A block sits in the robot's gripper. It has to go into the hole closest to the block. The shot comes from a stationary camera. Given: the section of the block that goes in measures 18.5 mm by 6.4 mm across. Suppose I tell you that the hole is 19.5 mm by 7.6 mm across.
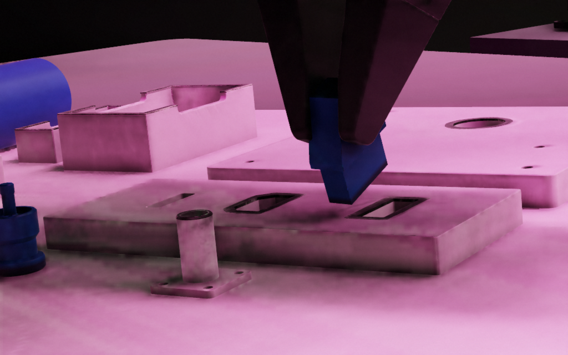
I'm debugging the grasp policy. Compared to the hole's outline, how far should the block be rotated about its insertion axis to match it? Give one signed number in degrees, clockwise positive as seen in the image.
-4°

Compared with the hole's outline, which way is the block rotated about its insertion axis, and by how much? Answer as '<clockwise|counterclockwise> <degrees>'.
clockwise 4

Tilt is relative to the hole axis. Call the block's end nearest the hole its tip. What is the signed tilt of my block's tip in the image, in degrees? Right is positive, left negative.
9°

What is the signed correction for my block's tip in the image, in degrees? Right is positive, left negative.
-9°

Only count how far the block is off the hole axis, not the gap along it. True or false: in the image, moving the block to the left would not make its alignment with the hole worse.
False

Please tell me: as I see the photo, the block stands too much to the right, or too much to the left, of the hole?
Too much to the left

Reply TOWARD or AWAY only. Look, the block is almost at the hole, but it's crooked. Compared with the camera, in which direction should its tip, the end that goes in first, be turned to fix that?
TOWARD

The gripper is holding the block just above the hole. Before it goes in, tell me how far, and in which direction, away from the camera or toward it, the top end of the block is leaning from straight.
18 degrees, toward the camera

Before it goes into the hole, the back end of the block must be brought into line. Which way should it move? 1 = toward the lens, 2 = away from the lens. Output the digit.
2

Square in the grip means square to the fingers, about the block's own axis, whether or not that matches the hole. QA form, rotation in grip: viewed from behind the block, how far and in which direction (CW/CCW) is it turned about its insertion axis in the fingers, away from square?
5° CW

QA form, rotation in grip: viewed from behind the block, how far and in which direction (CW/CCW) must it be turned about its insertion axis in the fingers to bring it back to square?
5° CCW

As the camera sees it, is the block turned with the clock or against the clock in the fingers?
with
